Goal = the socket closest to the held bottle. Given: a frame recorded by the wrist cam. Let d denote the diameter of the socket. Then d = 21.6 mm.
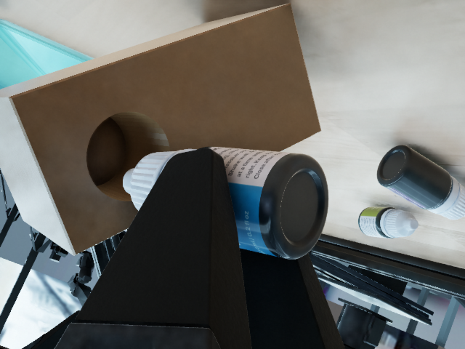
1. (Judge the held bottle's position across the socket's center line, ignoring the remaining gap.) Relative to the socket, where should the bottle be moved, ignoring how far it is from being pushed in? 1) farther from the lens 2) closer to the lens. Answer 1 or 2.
1
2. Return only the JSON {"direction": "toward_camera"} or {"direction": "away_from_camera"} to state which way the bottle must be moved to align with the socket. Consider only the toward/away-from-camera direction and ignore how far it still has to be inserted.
{"direction": "away_from_camera"}
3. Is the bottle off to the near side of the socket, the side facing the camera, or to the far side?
near
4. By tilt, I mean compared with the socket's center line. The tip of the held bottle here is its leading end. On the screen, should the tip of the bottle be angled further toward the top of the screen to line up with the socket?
Yes
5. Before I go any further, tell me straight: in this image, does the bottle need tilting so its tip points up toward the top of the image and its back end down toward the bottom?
Yes
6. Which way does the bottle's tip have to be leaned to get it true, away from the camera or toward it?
Away
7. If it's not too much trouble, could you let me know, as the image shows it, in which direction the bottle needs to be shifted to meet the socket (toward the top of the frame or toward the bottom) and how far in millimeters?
Toward the top of the frame, 5.5 mm
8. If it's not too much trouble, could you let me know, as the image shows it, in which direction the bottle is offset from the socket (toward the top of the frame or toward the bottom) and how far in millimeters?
Toward the bottom of the frame, 5.5 mm
